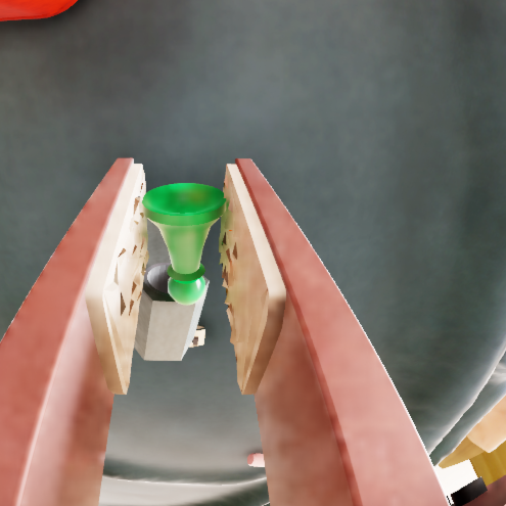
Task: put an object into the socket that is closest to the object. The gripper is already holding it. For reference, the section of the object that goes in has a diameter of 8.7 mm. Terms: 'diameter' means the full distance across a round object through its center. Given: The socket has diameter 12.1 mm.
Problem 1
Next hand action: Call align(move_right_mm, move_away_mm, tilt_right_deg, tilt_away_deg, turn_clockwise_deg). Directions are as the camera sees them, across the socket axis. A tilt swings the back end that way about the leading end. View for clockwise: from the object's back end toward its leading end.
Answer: align(-4.9, 7.0, 11, 0, 0)
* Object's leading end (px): (186, 299)
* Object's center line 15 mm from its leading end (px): (185, 246)
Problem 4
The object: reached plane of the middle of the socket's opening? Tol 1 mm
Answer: Yes
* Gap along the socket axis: 0.1 mm
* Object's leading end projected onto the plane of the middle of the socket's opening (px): (186, 299)
